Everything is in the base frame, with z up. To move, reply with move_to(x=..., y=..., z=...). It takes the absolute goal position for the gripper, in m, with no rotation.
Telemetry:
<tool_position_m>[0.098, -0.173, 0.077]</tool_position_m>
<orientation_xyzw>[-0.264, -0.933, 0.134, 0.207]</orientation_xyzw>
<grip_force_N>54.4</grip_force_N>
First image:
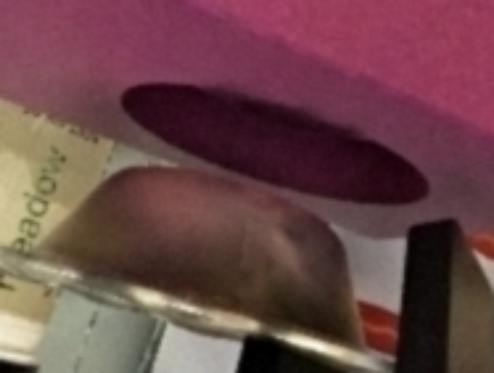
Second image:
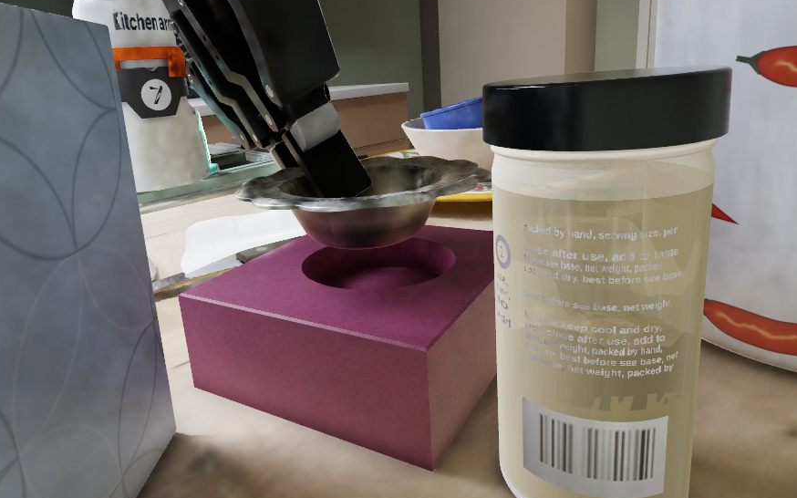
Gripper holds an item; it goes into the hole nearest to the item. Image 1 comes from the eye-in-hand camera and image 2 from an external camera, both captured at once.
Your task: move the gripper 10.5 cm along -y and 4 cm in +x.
move_to(x=0.138, y=-0.278, z=0.077)
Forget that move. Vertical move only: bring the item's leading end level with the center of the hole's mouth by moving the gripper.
move_to(x=0.098, y=-0.173, z=0.065)
